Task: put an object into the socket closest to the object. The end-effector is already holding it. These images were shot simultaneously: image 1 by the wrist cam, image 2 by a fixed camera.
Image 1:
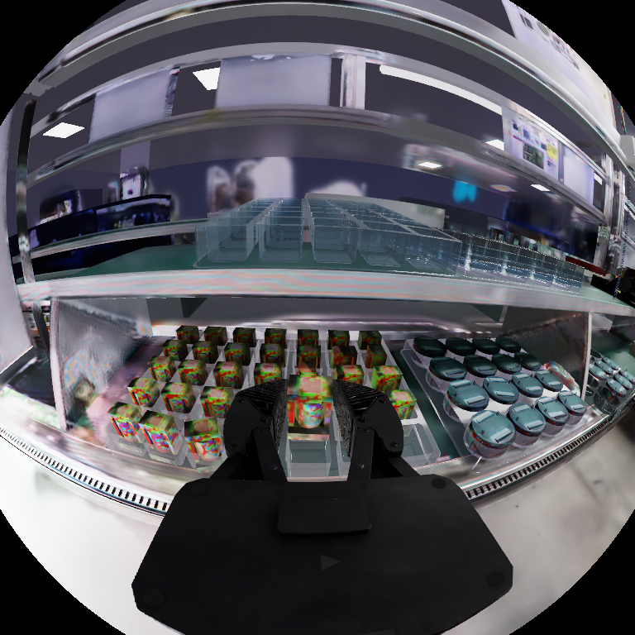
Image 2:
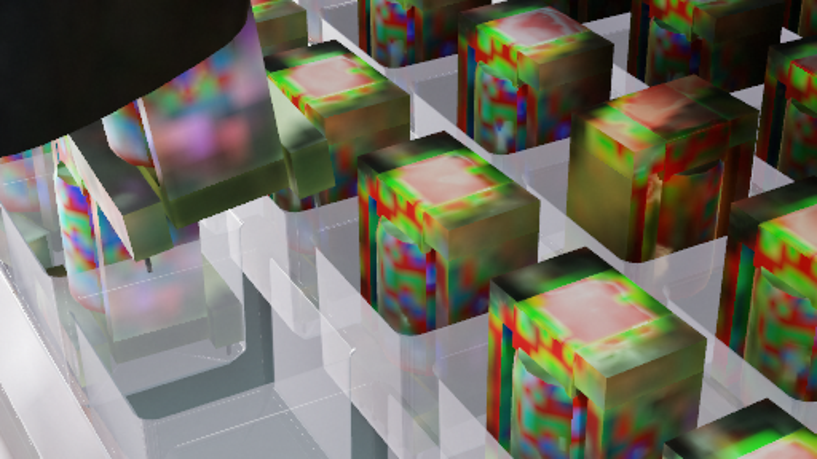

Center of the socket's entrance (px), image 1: (308, 445)
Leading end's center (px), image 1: (308, 425)
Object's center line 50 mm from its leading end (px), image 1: (310, 386)
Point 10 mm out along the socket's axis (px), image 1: (308, 438)
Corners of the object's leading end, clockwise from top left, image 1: (294, 411), (323, 412), (324, 441), (292, 440)
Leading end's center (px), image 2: (209, 203)
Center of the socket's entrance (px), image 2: (209, 326)
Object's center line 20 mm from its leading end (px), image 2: (184, 103)
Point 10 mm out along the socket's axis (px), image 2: (205, 280)
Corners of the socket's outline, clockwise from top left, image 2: (64, 302), (266, 244), (361, 352), (141, 424)
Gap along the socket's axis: 2.48 cm
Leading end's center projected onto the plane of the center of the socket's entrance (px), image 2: (219, 322)
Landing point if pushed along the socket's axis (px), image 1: (308, 443)
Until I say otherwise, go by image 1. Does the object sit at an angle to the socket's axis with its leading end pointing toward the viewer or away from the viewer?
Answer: Away
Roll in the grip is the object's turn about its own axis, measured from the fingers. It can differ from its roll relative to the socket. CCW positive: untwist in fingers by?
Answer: +2°
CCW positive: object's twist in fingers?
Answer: -2°
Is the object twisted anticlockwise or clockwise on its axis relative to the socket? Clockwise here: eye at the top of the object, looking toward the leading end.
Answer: Clockwise
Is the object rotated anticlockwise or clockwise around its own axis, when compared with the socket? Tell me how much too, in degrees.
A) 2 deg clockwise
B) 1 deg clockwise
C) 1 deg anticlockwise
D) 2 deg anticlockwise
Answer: A
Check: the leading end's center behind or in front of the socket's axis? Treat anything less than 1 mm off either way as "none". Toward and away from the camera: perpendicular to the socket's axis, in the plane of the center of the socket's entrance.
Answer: Behind
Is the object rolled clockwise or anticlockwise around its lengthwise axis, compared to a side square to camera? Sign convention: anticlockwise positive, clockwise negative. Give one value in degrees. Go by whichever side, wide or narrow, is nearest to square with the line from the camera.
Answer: 0
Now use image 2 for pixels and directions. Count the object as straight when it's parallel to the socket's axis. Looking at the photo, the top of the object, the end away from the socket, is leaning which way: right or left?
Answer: left
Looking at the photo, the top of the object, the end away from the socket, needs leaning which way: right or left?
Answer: right
